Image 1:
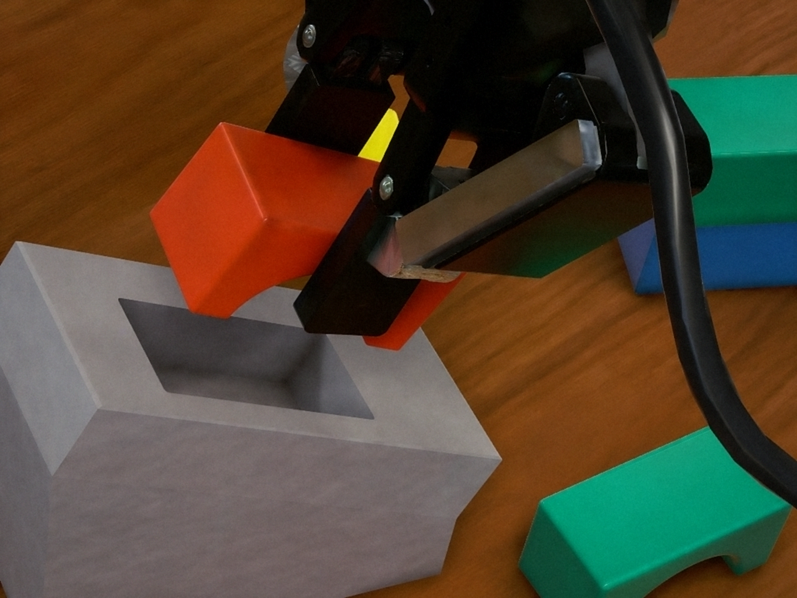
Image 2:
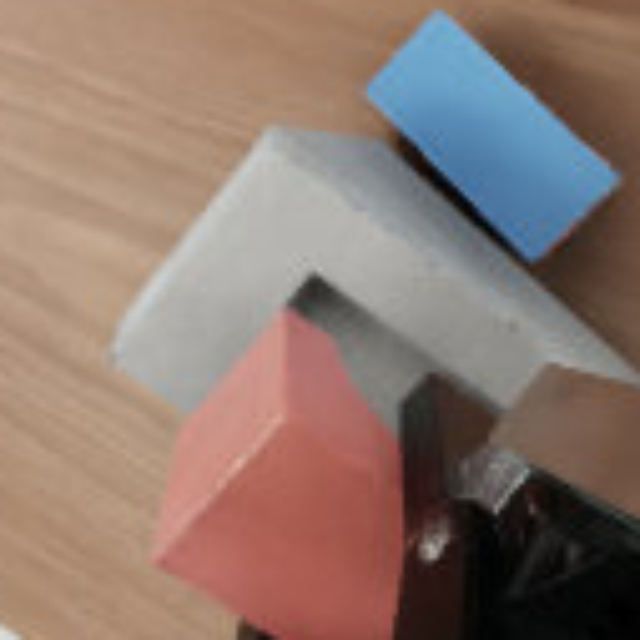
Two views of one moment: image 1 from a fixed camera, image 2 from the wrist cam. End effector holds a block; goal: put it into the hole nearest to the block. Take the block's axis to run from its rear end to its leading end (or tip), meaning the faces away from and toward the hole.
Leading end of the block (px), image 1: (275, 284)
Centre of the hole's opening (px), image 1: (248, 360)
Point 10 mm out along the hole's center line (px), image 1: (271, 328)
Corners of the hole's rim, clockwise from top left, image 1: (116, 297), (324, 331), (376, 420), (165, 392)
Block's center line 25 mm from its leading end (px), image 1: (339, 208)
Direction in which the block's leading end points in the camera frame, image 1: [-0.58, 0.65, 0.49]
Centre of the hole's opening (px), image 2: (386, 415)
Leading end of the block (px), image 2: (371, 463)
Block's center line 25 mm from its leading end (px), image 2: (387, 578)
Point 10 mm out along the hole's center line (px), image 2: (394, 443)
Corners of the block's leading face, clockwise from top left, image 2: (285, 303), (557, 496), (447, 606), (176, 430)
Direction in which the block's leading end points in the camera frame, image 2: [-0.04, -0.26, 0.96]
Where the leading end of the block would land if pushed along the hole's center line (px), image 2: (356, 398)
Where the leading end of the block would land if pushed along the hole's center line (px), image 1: (224, 358)
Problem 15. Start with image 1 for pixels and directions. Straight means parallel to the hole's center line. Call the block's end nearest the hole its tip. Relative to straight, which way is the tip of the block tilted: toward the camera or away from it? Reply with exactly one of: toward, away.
away
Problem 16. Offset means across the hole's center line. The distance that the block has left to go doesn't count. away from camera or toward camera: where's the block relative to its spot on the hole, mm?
toward camera, 5.5 mm
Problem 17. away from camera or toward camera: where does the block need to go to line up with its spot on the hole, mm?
away from camera, 5.5 mm
